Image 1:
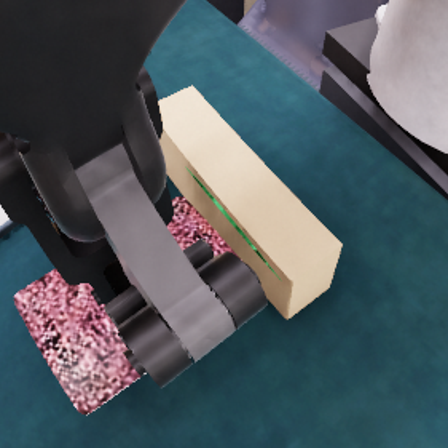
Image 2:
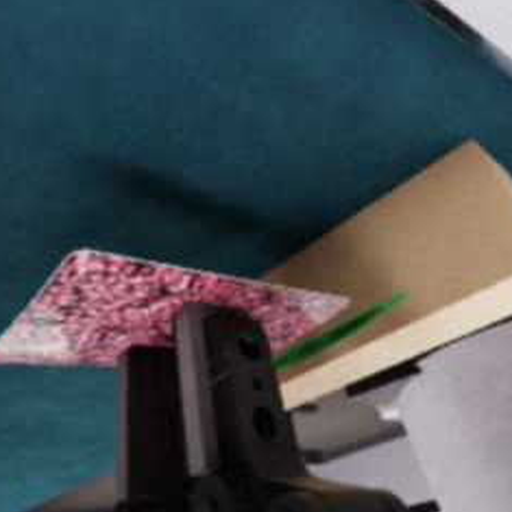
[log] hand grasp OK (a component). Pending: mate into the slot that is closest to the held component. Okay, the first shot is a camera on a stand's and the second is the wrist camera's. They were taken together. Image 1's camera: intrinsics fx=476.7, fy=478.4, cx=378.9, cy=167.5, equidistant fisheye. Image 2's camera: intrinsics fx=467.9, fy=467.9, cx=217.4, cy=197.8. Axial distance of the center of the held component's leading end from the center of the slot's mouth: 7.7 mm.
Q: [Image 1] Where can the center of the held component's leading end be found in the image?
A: (220, 236)

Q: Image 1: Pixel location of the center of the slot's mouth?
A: (228, 217)

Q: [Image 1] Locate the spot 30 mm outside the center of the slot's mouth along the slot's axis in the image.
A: (169, 254)

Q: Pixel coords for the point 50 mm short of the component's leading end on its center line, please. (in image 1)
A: (120, 301)

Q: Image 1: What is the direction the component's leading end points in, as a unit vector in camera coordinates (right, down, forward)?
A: [0.62, -0.43, 0.65]

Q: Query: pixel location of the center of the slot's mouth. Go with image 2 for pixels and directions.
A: (314, 346)

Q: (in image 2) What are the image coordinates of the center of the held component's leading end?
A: (288, 340)

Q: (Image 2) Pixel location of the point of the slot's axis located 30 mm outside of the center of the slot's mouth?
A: (250, 330)

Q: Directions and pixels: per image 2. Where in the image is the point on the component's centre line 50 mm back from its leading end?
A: (160, 329)

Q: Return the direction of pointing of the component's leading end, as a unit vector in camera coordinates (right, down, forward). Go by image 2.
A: [0.76, 0.24, 0.60]

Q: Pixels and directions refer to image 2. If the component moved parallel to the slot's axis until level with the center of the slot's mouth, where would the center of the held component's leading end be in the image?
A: (303, 344)

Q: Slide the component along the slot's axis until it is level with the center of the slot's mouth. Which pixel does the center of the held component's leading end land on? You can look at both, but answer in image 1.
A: (234, 227)

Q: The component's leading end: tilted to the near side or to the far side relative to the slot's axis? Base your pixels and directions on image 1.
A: Far side

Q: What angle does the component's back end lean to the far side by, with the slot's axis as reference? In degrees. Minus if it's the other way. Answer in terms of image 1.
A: -5.6

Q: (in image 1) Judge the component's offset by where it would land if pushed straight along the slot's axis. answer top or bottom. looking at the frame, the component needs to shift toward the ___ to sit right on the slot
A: top

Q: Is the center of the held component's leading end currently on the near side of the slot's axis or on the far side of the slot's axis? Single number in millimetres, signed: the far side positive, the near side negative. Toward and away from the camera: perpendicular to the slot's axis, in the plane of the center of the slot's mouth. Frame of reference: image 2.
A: 5.0

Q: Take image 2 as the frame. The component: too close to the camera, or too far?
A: Too far

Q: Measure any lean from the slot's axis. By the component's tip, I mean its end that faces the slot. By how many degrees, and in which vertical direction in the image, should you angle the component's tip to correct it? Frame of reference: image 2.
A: 5.6° down

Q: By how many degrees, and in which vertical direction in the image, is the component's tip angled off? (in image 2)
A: 5.6° up
